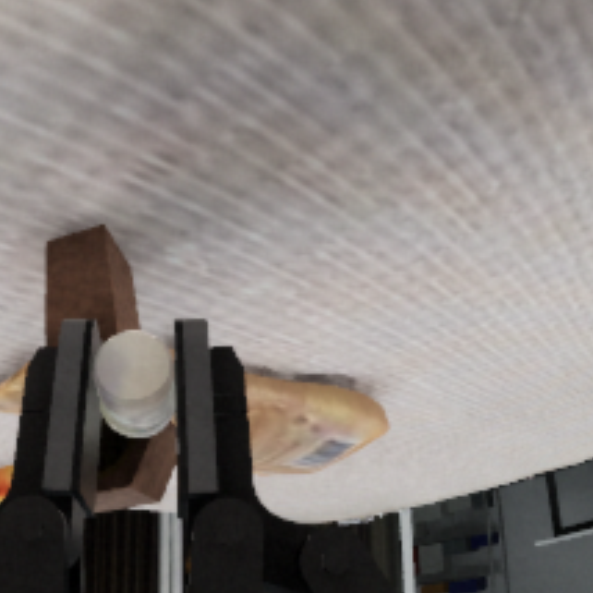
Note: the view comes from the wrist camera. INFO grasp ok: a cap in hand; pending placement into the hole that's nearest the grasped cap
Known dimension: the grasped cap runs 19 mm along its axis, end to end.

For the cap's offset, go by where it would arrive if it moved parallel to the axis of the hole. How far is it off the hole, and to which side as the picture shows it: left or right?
14 mm to the right
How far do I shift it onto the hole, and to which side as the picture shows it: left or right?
14 mm to the left
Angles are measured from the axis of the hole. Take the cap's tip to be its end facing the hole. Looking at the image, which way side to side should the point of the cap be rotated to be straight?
Right
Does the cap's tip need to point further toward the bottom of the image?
No
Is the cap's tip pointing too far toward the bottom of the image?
Yes
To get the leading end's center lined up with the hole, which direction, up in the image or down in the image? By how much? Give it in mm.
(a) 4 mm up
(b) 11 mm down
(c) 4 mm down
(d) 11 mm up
c
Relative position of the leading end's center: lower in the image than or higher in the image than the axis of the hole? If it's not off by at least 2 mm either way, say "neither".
Higher
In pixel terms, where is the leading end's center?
[138, 401]
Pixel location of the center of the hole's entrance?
[87, 428]
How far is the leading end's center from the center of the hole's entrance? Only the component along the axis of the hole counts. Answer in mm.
4 mm
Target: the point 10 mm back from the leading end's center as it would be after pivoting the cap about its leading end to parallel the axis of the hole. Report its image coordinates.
[123, 386]
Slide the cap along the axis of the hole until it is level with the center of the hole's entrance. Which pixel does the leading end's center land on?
[143, 406]
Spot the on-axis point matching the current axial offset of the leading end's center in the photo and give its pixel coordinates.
[80, 423]
